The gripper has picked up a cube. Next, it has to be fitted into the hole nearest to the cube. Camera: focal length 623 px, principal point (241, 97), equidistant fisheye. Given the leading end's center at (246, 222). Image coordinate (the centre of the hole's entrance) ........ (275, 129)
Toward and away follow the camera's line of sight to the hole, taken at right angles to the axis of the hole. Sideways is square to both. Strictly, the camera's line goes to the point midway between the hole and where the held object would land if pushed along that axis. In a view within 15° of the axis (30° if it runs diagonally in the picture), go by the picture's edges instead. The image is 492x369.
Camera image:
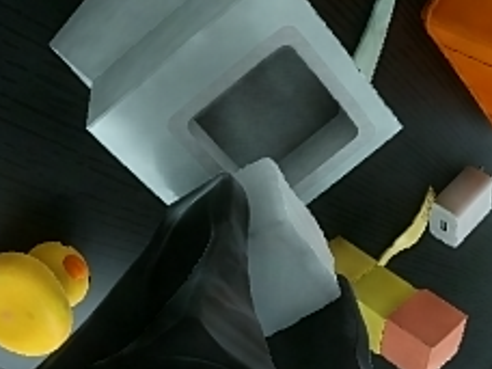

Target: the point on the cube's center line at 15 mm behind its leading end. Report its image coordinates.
(254, 256)
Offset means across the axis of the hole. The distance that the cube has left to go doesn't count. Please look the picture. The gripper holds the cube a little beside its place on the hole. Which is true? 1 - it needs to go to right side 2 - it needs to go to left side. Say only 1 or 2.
1
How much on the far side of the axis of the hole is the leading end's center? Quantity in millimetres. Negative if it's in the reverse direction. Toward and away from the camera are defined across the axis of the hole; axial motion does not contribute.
19
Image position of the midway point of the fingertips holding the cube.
(255, 239)
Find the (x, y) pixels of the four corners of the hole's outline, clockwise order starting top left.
(181, 126), (287, 38), (362, 132), (264, 210)
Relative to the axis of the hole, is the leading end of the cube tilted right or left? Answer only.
Right
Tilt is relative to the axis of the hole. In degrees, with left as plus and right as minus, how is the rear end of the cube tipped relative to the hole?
+4°
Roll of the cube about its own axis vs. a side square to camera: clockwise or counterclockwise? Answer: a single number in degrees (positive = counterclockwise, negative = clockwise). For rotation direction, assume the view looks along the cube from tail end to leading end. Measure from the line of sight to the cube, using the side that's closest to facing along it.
21
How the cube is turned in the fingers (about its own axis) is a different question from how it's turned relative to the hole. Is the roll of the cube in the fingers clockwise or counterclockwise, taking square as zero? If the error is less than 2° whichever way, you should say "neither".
Clockwise
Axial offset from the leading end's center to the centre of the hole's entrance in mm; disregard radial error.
8 mm
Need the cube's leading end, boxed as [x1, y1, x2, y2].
[162, 150, 325, 285]
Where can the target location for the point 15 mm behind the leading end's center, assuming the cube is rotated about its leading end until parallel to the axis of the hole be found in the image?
(257, 254)
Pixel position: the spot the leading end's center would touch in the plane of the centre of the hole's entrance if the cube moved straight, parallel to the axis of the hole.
(241, 206)
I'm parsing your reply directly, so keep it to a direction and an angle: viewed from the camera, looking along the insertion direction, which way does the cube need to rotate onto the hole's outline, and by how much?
counterclockwise 7°
